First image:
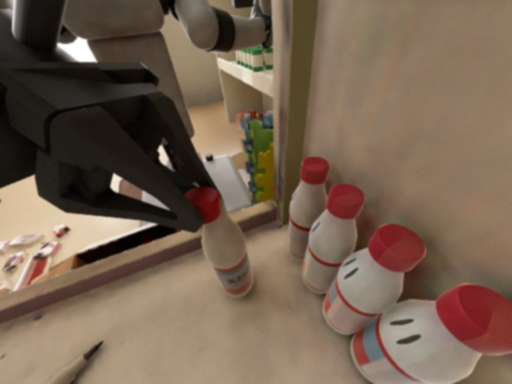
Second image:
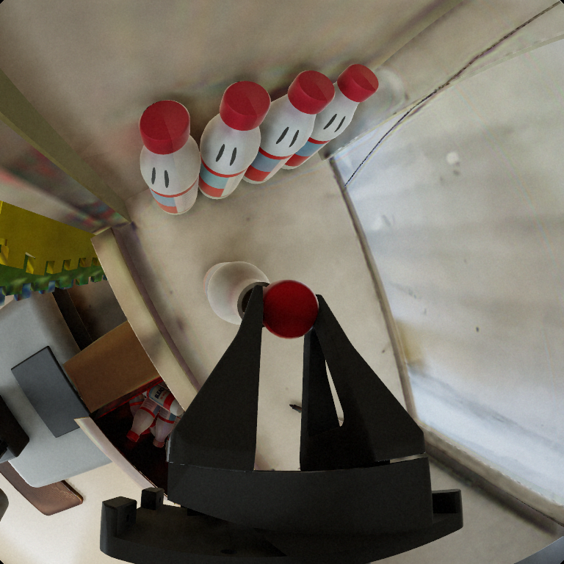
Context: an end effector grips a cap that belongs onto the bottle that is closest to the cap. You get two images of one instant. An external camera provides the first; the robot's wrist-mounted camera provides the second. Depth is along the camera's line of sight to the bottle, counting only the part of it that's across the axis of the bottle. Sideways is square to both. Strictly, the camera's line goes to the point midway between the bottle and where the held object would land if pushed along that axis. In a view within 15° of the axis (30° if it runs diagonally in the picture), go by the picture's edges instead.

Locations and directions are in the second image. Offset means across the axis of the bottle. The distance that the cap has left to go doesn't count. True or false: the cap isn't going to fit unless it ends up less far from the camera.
True

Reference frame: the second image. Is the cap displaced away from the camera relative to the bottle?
Yes

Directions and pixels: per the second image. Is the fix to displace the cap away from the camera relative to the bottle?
No

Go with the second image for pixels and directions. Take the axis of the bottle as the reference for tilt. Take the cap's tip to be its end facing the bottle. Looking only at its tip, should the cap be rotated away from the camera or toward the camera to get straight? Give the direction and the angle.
Toward the camera, 10.0°

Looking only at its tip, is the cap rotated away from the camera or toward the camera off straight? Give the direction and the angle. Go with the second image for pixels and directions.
Away from the camera, 10.0°

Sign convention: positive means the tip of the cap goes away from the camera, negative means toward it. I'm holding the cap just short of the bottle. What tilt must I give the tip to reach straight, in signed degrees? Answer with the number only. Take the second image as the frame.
-10.0
